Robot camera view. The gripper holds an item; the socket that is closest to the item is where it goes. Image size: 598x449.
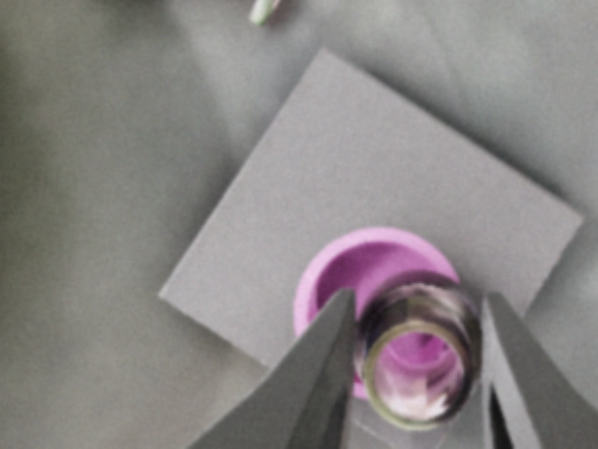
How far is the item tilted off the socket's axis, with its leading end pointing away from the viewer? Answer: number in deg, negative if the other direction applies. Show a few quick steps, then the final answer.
Leading end at (418, 329)
10 mm back along its center line: (418, 352)
If it were straight, that would be at (419, 350)
The difference has a component of 1.3 px away from the viewer
At about 5.54 px/mm, that's 1.3 / 5.54 = 0.2 mm
Its rear end leans asin(0.2 / 10) = 1° that way, so its leading end points toward the viewer
So: -1

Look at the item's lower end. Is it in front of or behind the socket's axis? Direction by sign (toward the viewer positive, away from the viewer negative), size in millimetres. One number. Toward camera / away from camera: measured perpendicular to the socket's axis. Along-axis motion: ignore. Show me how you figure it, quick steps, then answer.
Leading end at (418, 329), socket at (379, 313)
Gap along the axis ≈ 3.8 mm
Pushed straight in, it lands at (418, 323)
Its miss has a component of 8.1 px away from the viewer
Scale that way ≈ 4.88 px/mm
Offset = 8.1 / 4.88 = 1.7 mm
So: -1.7

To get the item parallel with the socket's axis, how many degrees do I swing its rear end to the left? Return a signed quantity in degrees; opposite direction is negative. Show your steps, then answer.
Leading end at (418, 329)
10 mm back along its center line: (418, 352)
If it were straight, that would be at (419, 350)
The difference has a component of 1.3 px to the left
At about 5.49 px/mm, that's 1.3 / 5.49 = 0.2 mm
Its rear end leans asin(0.2 / 10) = 1° that way, so its leading end points to the right
So: -1
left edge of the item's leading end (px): (357, 326)
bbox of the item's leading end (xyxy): [357, 268, 480, 390]
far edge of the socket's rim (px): (376, 386)
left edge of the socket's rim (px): (307, 310)
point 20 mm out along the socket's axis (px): (373, 354)
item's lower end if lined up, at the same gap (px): (378, 319)
